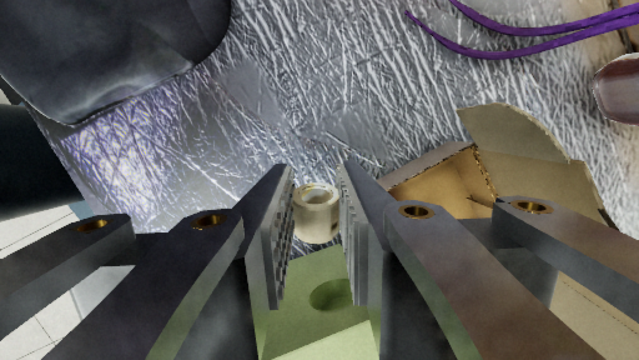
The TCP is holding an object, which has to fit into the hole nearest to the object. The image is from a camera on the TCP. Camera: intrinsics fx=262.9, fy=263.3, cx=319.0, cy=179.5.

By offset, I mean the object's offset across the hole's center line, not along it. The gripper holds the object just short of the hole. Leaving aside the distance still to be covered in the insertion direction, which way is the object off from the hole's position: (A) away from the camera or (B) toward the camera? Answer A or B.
B

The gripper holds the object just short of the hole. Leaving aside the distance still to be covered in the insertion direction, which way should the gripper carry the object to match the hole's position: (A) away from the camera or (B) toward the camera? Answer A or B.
A

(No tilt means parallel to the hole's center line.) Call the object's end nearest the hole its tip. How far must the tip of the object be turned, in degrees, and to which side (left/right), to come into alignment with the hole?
11 degrees, right

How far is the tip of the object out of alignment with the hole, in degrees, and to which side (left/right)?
11 degrees, left

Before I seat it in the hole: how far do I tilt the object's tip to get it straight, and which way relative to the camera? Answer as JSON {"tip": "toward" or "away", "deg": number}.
{"tip": "toward", "deg": 22}

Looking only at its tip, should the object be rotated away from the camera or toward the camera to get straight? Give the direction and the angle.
Toward the camera, 22°
